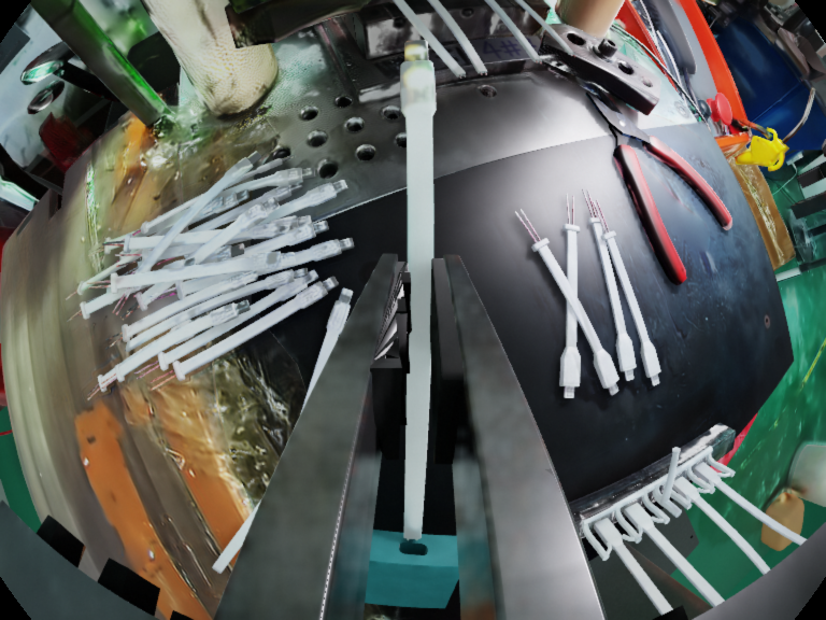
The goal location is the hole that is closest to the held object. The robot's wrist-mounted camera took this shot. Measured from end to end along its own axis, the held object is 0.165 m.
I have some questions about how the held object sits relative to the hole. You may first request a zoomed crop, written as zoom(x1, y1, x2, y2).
zoom(360, 480, 470, 590)
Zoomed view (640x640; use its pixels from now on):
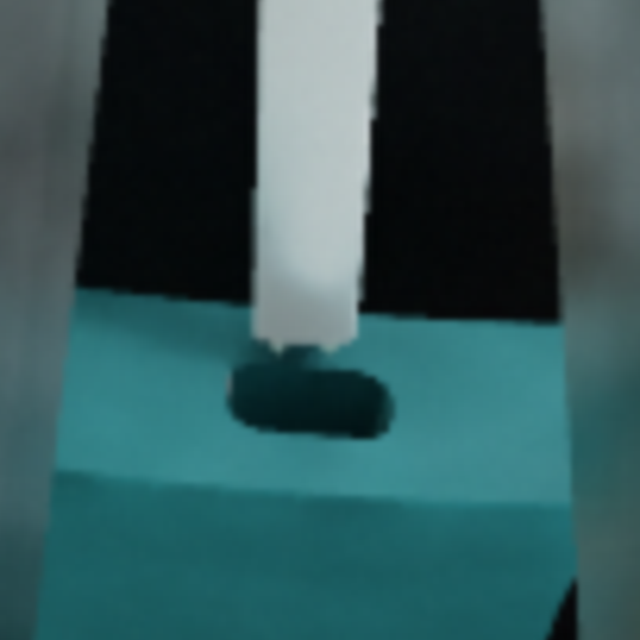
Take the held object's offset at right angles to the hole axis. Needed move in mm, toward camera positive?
4 mm
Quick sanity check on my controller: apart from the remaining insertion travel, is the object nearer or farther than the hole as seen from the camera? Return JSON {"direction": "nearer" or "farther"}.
{"direction": "farther"}
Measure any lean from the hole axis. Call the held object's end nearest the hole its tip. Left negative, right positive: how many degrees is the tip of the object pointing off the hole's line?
7°
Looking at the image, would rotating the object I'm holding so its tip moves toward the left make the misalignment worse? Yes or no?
No
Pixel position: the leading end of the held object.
(303, 349)
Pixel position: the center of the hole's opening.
(310, 400)
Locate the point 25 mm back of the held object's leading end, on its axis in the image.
(304, 99)
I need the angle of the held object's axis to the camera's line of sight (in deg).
38 degrees
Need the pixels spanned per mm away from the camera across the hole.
11.5
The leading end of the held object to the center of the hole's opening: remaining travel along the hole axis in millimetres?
1 mm
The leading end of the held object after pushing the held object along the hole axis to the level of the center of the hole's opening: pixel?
(302, 355)
